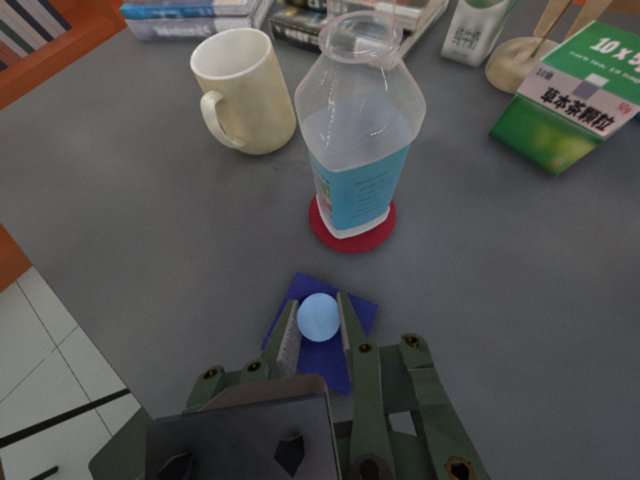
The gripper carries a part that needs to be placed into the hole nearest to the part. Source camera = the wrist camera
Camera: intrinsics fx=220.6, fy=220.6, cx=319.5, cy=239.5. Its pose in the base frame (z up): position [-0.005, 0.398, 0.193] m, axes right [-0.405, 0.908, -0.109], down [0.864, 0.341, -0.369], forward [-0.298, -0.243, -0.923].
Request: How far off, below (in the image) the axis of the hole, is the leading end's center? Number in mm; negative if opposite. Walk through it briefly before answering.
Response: Leading end at [320, 313], hole at [313, 317]
Gap along the axis ≈ 6.7 mm
Pushed straight in, it lands at [320, 314]
Its miss has a component of 3.1 px up in the image
Scale that way ≈ 1.3 px/mm
Offset = 3.1 / 1.3 = 2.4 mm
Final answer: -2.4
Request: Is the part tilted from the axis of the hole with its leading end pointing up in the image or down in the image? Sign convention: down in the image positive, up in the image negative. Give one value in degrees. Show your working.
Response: Leading end at [320, 313]
10 mm back along its center line: [319, 316]
If it were straight, that would be at [318, 312]
The difference has a component of 3.7 px down in the image
At about 1.42 px/mm, that's 3.7 / 1.42 = 2.6 mm
Its tail end leans asin(2.6 / 10) = 15° that way, so its leading end points up in the image
Final answer: -15
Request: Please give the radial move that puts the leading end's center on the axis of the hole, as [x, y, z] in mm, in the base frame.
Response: [4.8, -4.9, 0.0]
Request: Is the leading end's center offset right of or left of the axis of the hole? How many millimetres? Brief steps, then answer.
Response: Leading end at [320, 313], hole at [313, 317]
Gap along the axis ≈ 6.7 mm
Pushed straight in, it lands at [320, 314]
Its miss has a component of 7.9 px right
Scale that way ≈ 1.22 px/mm
Offset = 7.9 / 1.22 = 6.5 mm
Final answer: Right, 6.5 mm
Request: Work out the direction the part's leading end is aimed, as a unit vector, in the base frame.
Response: [-0.22, -0.14, -0.97]
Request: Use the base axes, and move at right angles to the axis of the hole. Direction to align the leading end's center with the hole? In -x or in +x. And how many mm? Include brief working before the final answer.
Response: Move right ≈ -6.4 mm, along [-0.41, 0.91, 0.00]
Move down in the image ≈ 2.4 mm, along [0.91, 0.41, 0.00]
x: -6.4 × -0.41 + 2.4 × 0.91 = 4.8 mm
Final answer: +x, 4.8 mm
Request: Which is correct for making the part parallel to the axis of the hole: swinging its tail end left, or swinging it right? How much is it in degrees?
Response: Left, 2°
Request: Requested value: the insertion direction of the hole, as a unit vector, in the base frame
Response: [0.00, 0.00, -1.00]
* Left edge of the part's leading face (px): [300, 313]
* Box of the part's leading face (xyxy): [300, 292, 340, 334]
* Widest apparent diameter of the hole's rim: 48 px
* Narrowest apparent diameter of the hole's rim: 45 px
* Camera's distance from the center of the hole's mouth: 19.0 cm
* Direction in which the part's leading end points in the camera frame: [0.07, 0.12, 0.99]
